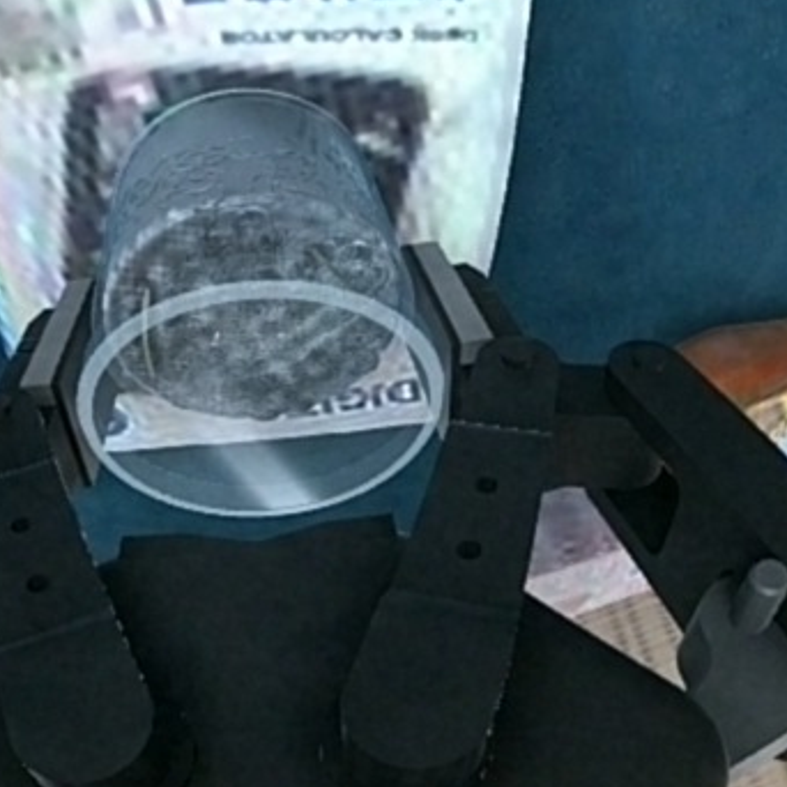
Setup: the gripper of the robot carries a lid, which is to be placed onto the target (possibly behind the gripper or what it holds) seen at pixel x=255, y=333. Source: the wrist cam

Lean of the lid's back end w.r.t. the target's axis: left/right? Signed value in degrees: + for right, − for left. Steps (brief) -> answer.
Leading end at [260, 390]
10 mm back along its center line: [263, 438]
If it were straight, that would be at [264, 437]
The difference has a component of 1.5 px left
At about 6.35 px/mm, that's 1.5 / 6.35 = 0.2 mm
Its back end leans asin(0.2 / 10) = 1° that way, so its leading end points right
So: -1

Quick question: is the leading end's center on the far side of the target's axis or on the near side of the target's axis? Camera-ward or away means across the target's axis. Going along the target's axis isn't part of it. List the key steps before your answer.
Leading end at [260, 390], target at [255, 333]
Gap along the axis ≈ 11.4 mm
Pushed straight on, it lands at [255, 343]
Its miss has a component of 9.8 px to the far side
Scale that way ≈ 4.02 px/mm
Offset = 9.8 / 4.02 = 2.4 mm
So: far side

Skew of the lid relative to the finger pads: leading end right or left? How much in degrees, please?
0 degrees

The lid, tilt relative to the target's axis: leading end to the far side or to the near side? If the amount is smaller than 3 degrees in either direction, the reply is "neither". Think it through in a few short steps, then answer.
If it were straight, the lid would be seen about 48° from end-on
It's seen about 49° from end-on
Its back end leans 49 - 48 = 1° to the far side, so its leading end points to the near side
So: neither

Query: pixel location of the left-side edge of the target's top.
[93, 347]

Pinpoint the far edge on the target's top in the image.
[264, 435]

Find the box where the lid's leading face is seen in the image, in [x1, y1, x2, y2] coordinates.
[83, 251, 435, 487]
